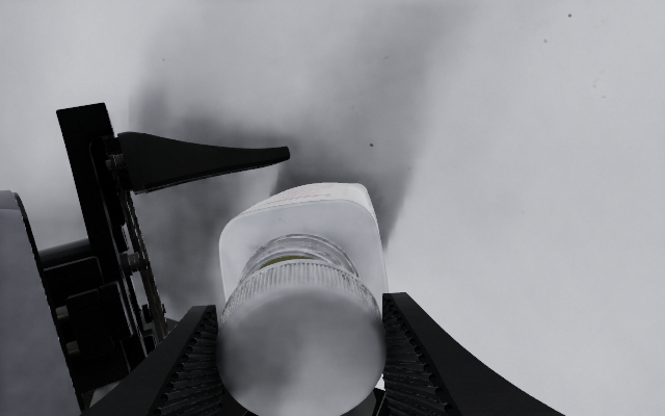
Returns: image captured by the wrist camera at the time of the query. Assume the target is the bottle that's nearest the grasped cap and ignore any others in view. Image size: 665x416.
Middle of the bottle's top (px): [294, 309]
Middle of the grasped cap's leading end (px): [302, 330]
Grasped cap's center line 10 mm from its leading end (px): [302, 356]
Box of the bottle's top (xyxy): [235, 251, 353, 366]
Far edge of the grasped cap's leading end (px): [276, 391]
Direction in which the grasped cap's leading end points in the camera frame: [-0.07, -0.36, 0.93]
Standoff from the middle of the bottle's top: 23.2 mm
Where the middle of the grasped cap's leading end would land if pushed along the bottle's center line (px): [311, 302]
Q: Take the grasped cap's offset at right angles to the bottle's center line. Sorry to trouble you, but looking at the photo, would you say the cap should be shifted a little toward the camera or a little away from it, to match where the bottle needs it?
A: away
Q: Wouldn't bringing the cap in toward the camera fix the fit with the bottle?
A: No
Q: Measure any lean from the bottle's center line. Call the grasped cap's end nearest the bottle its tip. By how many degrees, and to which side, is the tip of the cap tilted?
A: 11° to the left
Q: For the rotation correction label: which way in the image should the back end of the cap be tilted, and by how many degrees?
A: Left, 11°
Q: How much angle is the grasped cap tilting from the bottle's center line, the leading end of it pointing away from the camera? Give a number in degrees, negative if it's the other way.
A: -12
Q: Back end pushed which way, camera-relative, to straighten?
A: Toward the camera.
